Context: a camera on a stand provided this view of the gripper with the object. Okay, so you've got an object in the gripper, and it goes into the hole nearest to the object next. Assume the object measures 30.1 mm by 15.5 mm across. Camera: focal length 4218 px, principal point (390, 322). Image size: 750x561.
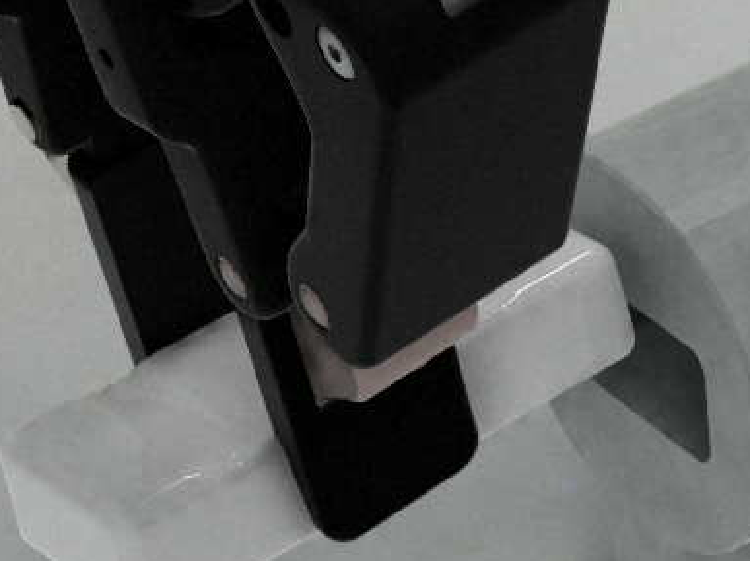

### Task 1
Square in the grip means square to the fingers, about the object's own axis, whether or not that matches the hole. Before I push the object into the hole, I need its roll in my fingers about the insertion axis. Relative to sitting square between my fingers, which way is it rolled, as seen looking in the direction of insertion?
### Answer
Counterclockwise
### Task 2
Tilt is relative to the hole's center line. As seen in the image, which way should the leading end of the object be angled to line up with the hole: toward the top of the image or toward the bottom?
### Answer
bottom
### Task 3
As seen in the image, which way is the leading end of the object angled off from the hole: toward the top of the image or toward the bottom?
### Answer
top
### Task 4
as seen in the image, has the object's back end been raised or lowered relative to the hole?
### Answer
it's been lowered.
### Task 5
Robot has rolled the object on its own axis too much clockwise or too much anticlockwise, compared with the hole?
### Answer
anticlockwise
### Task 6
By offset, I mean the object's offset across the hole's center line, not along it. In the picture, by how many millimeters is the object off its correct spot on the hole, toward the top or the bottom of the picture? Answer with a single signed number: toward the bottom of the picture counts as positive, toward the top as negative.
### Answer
-13.8 mm
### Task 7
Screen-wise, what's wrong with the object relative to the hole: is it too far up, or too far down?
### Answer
It's too far up on the screen.
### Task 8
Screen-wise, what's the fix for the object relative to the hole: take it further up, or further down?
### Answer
Take it further down on the screen.
